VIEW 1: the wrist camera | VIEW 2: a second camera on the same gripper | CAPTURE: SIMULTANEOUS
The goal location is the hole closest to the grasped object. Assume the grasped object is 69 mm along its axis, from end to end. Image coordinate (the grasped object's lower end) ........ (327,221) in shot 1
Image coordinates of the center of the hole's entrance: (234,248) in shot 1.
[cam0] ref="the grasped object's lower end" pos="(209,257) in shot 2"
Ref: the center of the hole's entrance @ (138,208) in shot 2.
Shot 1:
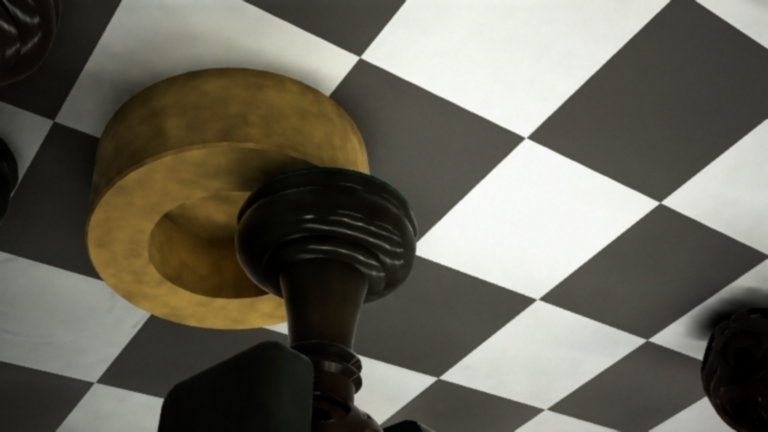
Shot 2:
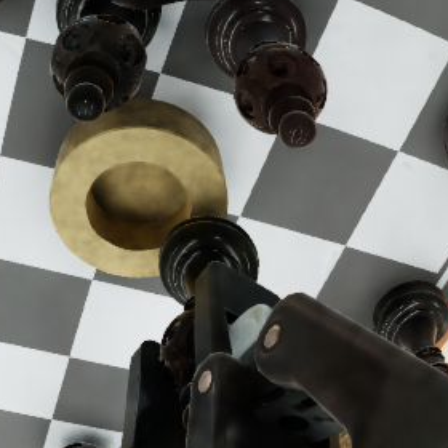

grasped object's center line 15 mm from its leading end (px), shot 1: (320,299)
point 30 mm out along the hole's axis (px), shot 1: (233,394)
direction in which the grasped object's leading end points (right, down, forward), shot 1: [0.03, -0.79, 0.62]
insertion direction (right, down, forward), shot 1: [-0.10, -0.75, 0.66]
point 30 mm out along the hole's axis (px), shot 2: (137,272)
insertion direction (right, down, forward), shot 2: [-0.08, -0.66, 0.75]
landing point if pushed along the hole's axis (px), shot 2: (207,239)
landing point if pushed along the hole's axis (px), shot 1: (324,181)
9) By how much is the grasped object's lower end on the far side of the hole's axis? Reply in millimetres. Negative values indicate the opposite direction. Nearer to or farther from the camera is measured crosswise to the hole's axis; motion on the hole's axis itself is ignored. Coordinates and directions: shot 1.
-16.8
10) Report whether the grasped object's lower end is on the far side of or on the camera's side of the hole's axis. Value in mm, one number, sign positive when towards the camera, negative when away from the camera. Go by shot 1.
+16.8
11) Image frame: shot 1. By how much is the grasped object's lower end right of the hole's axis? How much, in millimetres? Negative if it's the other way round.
+15.9
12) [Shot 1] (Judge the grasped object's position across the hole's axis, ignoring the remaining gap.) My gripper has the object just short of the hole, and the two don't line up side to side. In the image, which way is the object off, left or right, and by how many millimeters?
Right, 15.9 mm
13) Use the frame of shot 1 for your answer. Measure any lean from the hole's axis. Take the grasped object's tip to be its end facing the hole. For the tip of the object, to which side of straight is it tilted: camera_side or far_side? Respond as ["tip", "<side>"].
["tip", "camera_side"]
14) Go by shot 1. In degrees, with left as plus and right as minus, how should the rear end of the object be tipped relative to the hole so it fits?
-8°
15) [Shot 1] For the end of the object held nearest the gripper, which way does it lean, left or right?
left
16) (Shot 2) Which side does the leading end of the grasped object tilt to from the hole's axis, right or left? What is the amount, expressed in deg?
5 degrees right
